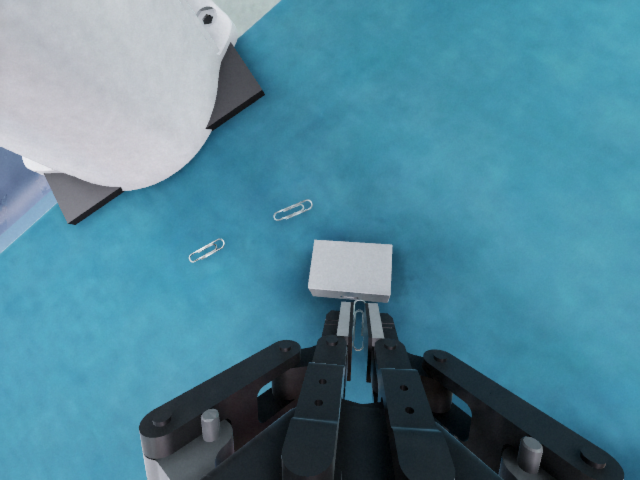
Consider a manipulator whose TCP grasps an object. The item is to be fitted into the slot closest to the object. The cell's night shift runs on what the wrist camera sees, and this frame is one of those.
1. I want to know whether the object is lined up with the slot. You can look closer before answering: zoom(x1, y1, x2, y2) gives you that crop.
zoom(320, 290, 420, 390)
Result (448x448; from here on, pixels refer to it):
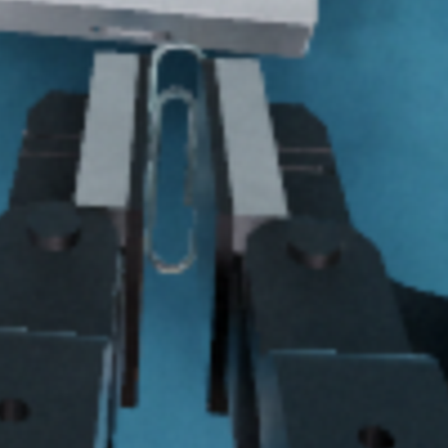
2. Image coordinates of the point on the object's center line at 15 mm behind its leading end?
(172, 161)
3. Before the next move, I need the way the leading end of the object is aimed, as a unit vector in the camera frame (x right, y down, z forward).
[0.11, -0.94, 0.33]
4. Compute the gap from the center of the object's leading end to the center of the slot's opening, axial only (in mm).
1.4
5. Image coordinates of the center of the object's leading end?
(180, 40)
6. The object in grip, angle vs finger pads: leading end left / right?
right
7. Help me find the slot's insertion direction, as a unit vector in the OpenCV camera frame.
[0.12, -0.92, 0.38]
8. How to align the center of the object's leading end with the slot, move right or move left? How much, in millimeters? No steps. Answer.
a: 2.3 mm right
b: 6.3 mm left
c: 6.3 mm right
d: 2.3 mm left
b
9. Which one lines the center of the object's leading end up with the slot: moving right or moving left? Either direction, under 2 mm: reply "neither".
left
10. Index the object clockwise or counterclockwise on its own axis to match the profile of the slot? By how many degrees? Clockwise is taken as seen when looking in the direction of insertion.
Unclear from this view: probably between 12° clockwise and 23° counterclockwise. A closer look or another angle would help.
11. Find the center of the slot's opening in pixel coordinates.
(131, 33)
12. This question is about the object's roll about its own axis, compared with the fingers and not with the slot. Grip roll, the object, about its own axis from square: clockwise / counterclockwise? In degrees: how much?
Hard to tell from this view: somewhere between 26° clockwise and 10° counterclockwise. I'd look again from closer, or from another side.
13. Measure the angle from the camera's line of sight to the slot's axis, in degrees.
77
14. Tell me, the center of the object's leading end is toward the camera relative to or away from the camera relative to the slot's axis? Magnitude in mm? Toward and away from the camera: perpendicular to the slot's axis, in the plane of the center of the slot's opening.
Unclear from this view: somewhere between 13.0 mm toward and 2.0 mm toward. I'd look again from closer, or from another side.
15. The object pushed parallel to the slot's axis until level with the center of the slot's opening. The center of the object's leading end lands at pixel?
(181, 29)
